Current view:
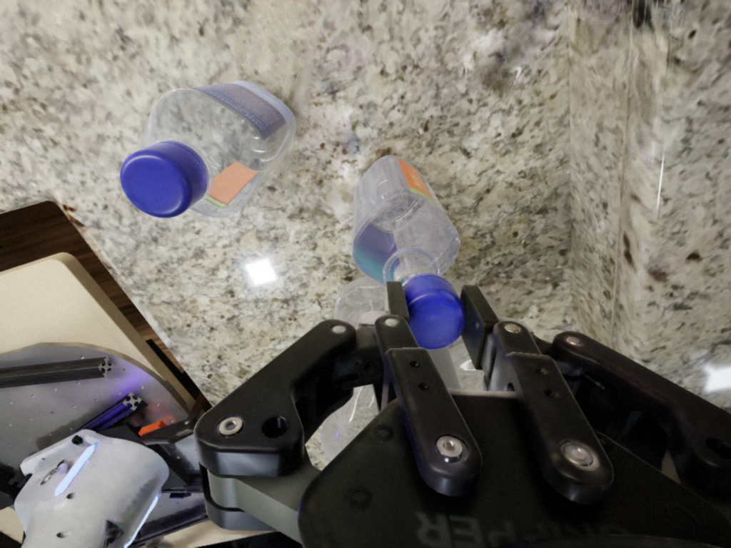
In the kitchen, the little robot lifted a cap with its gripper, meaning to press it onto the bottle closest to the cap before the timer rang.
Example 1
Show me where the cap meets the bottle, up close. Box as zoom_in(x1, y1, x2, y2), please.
zoom_in(350, 230, 480, 360)
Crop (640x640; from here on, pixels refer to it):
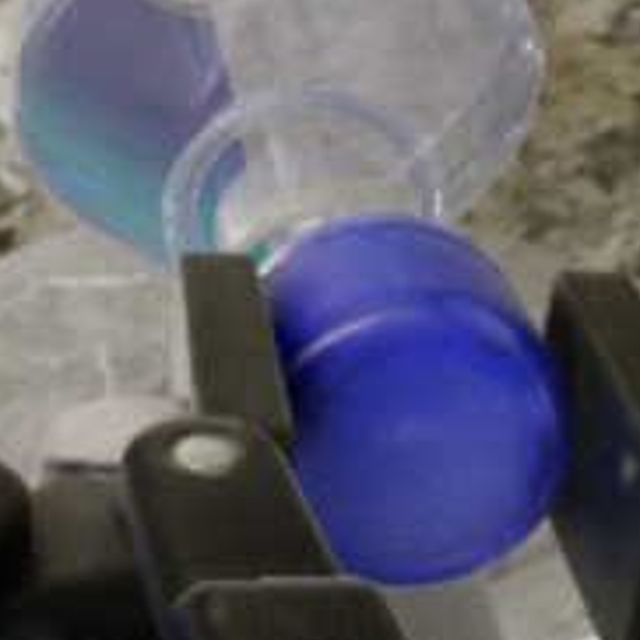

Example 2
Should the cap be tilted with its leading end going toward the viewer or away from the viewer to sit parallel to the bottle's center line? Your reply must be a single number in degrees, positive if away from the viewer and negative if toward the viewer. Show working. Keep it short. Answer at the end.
If it were straight, the cap would be seen about 36° from end-on
It's seen about 24° from end-on
Its rear end leans 36 - 24 = 12° toward the viewer, so its leading end points away from the viewer
Answer: -12

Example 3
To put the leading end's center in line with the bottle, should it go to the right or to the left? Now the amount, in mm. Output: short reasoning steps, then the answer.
Leading end at (373, 355), bottle at (327, 301)
Gap along the axis ≈ 11.7 mm
Pushed straight on, it lands at (355, 293)
Its miss has a component of 29.3 px to the right
Scale that way ≈ 9.4 px/mm
Offset = 29.3 / 9.4 = 3.1 mm
Answer: left, 3.1 mm

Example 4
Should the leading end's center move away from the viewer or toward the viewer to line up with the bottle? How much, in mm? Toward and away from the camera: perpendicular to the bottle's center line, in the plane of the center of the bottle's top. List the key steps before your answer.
Leading end at (373, 355), bottle at (327, 301)
Gap along the axis ≈ 11.7 mm
Pushed straight on, it lands at (355, 293)
Its miss has a component of 1.0 px toward the viewer
Scale that way ≈ 7.71 px/mm
Offset = 1.0 / 7.71 = 0.1 mm
Answer: away, 0.1 mm

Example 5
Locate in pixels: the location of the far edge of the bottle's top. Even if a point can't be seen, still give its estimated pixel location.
(352, 393)

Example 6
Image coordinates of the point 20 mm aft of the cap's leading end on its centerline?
(406, 438)

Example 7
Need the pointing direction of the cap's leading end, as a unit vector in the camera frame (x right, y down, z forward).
[0.01, -0.30, 0.95]

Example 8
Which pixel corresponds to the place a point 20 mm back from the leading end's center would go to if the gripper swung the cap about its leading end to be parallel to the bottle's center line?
(408, 479)

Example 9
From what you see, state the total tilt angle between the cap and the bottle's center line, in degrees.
13°
